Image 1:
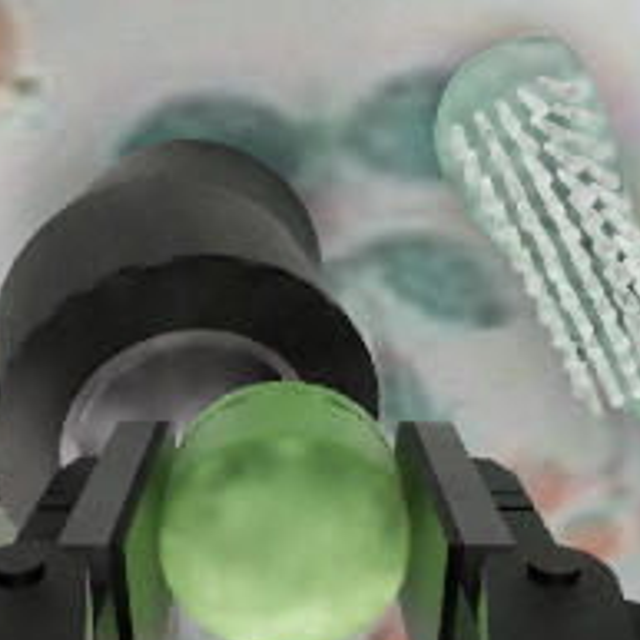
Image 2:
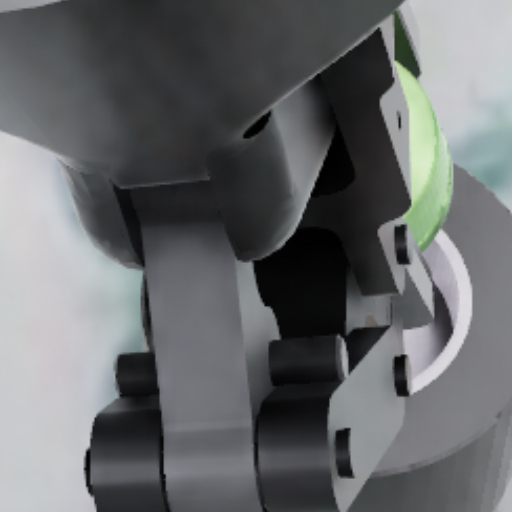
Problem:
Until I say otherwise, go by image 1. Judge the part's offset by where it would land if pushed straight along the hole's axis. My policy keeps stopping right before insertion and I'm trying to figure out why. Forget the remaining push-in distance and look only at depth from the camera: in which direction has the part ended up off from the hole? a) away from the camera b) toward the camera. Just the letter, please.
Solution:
a
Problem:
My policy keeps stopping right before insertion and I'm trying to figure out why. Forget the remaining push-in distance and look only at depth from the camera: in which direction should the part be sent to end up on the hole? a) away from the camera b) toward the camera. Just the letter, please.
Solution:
b
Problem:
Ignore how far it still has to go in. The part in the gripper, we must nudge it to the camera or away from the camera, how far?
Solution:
To the camera, 2.8 mm.
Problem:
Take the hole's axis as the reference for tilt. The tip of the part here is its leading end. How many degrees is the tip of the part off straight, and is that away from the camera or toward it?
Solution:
15°, away from the camera
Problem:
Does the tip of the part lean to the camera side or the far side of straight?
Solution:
It leans to the far side, by 15°.
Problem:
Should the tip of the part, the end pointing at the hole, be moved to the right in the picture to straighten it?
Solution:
No
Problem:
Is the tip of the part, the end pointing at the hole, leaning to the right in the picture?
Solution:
Yes
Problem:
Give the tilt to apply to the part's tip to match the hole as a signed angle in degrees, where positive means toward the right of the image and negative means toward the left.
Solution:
-11°
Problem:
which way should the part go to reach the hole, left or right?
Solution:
left
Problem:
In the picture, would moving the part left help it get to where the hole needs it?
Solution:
Yes
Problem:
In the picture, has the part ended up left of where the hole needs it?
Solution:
No
